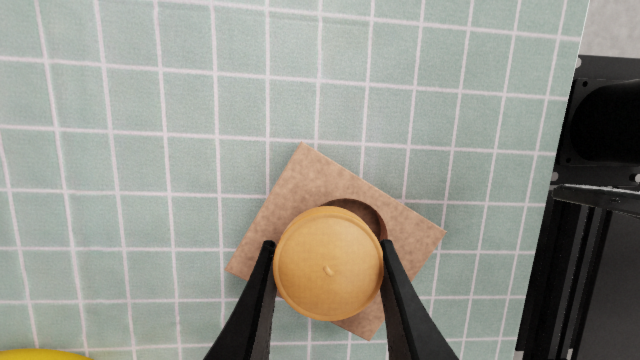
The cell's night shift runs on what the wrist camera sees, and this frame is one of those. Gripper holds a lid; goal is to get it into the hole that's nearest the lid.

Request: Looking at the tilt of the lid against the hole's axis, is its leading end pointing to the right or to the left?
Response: Right
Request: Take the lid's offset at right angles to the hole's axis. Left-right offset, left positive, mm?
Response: 12.7 mm
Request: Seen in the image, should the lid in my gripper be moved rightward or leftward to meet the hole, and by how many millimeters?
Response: Rightward, 12.7 mm
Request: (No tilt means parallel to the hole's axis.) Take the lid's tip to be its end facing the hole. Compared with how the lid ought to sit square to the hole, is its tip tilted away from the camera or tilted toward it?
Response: Away from the camera
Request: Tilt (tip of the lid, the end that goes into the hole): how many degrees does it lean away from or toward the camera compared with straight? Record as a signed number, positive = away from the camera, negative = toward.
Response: 7°
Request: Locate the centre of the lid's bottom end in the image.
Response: (327, 254)
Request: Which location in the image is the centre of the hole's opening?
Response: (343, 242)
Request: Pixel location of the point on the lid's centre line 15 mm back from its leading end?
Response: (328, 265)
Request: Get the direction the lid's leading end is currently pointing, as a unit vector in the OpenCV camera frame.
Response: [0.00, -0.06, 1.00]
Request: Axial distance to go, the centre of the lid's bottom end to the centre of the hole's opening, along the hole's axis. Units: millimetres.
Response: 14.6 mm
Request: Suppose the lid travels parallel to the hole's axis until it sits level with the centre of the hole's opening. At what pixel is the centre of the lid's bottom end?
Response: (325, 244)
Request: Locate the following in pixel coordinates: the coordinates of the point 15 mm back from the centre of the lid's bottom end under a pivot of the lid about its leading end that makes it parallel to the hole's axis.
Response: (330, 267)
